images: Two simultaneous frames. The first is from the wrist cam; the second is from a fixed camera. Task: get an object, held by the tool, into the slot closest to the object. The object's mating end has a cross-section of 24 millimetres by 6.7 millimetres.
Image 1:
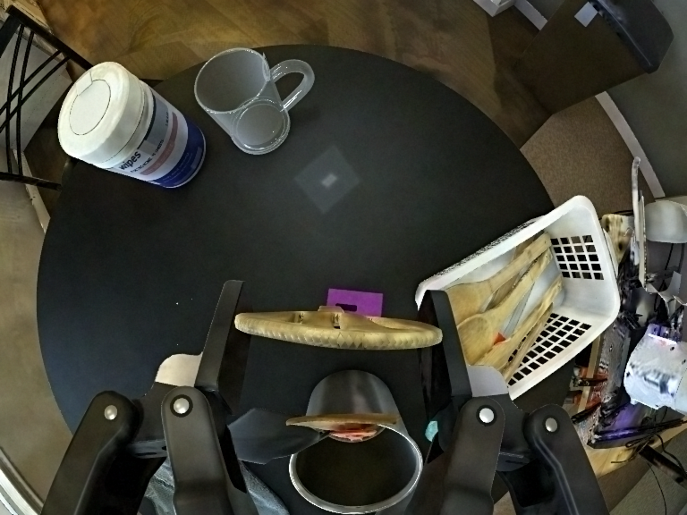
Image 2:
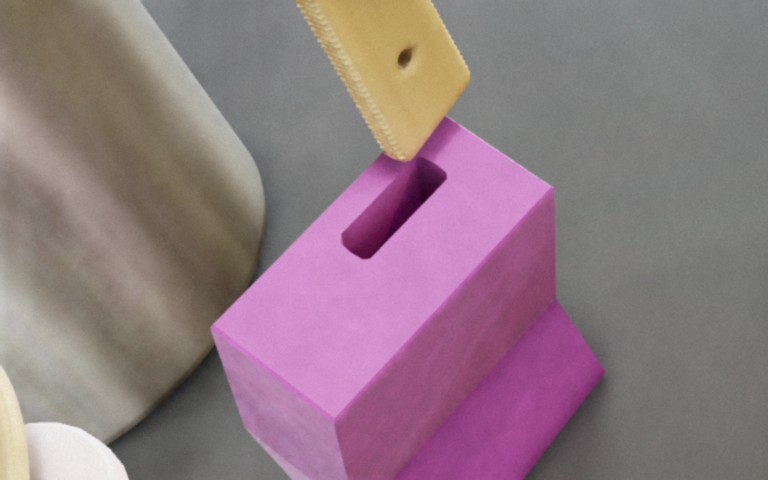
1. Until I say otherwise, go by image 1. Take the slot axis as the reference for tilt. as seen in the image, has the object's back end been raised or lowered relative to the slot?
it's been lowered.

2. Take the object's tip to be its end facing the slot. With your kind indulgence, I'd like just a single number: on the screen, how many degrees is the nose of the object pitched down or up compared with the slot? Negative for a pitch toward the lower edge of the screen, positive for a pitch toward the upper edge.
+16°

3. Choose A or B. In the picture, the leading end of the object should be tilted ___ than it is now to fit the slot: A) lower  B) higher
A

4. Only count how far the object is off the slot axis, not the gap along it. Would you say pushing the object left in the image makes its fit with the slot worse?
Yes

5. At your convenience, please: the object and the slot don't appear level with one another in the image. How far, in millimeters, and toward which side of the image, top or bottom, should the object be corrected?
Toward the top, 2.5 mm

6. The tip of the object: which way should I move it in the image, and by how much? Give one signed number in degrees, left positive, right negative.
-5°

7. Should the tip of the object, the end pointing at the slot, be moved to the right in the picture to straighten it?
Yes

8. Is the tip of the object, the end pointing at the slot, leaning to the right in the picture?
No

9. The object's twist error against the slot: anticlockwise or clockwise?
The twist error is anticlockwise.

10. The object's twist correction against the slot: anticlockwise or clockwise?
The twist correction is clockwise.
